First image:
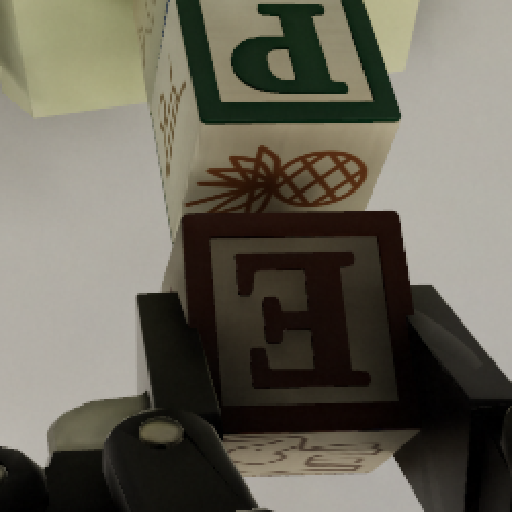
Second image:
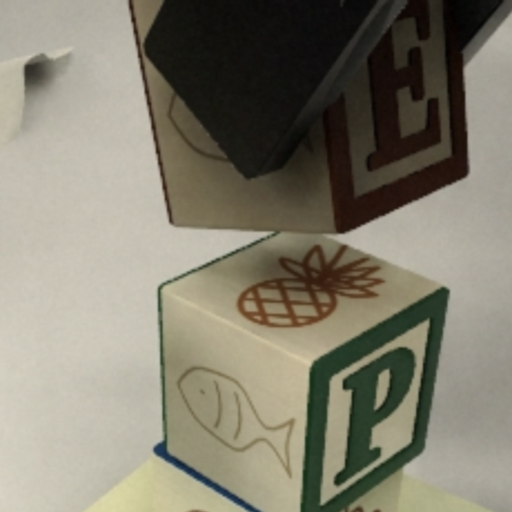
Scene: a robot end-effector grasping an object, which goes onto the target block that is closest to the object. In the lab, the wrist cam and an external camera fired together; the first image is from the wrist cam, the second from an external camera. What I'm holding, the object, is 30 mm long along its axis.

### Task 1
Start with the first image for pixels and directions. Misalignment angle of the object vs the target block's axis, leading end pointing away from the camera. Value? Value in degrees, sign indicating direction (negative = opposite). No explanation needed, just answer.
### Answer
-14.0
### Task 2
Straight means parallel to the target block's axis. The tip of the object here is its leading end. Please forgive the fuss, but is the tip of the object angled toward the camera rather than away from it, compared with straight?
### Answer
Yes
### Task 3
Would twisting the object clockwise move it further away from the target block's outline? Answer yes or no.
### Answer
No
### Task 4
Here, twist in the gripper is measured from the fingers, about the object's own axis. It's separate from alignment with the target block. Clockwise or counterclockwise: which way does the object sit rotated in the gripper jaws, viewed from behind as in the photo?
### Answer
Clockwise
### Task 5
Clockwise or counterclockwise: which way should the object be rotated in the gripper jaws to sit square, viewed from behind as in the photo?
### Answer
Counterclockwise
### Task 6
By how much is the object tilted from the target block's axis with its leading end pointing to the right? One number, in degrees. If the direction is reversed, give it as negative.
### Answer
6.9
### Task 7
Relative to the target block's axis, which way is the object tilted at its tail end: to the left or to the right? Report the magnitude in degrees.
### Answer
Left, 6.9 degrees
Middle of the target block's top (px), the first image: (282, 186)
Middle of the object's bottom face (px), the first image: (271, 250)
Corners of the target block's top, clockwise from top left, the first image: (199, 120), (405, 118), (353, 243), (170, 248)
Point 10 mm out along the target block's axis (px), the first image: (295, 240)
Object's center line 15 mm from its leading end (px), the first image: (281, 351)
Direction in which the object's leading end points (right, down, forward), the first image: [-0.04, -0.91, 0.41]
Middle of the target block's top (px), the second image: (304, 285)
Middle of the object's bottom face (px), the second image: (319, 202)
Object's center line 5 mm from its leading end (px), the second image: (314, 165)
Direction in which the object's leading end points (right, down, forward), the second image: [0.16, 0.88, 0.44]
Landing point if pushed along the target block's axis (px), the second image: (314, 274)
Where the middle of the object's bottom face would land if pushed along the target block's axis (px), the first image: (258, 191)
